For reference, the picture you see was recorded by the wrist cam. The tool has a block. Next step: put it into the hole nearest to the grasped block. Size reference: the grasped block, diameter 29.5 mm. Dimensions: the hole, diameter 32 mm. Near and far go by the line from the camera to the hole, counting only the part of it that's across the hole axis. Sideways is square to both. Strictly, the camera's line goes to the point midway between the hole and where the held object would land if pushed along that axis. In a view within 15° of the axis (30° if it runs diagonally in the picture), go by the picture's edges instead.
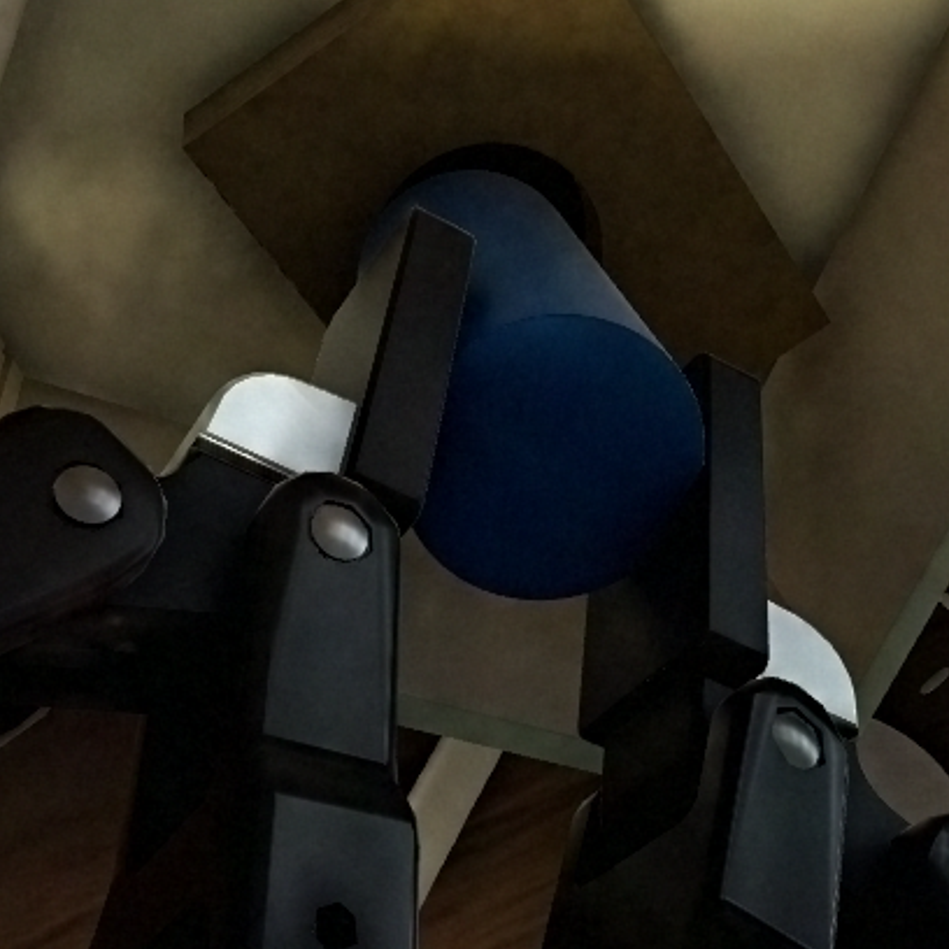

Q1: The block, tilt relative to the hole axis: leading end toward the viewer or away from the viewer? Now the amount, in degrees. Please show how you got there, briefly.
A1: If it were straight, the block would be seen about 23° from end-on
It's seen about 19° from end-on
Its tail end leans 23 - 19 = 4° toward the viewer, so its leading end points away from the viewer
Final answer: 4° away

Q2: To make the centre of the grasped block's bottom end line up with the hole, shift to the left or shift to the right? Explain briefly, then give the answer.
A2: Leading end at (468, 277), hole at (487, 257)
Gap along the axis ≈ 3.7 mm
Pushed straight in, it lands at (463, 268)
Its miss has a component of 26.1 px to the left
Scale that way ≈ 7.39 px/mm
Offset = 26.1 / 7.39 = 3.5 mm
Final answer: Right
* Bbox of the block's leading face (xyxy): [357, 169, 576, 381]
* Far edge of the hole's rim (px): (535, 352)
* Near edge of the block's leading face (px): (419, 181)
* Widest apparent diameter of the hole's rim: 237 px
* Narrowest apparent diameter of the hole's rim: 218 px
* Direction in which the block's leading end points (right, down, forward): [-0.14, -0.31, 0.94]
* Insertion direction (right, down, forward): [-0.17, -0.36, 0.92]
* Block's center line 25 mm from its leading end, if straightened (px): (503, 352)
